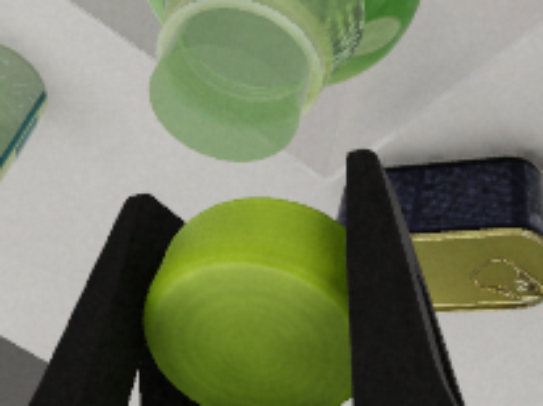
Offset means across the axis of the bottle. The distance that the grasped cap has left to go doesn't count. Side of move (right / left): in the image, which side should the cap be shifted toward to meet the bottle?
Left

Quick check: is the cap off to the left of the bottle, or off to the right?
It's off to the right.

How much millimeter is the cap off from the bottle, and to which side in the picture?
15.4 mm to the right

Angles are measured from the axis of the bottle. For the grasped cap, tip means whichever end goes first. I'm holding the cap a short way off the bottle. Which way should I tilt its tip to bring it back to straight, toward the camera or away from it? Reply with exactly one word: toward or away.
toward
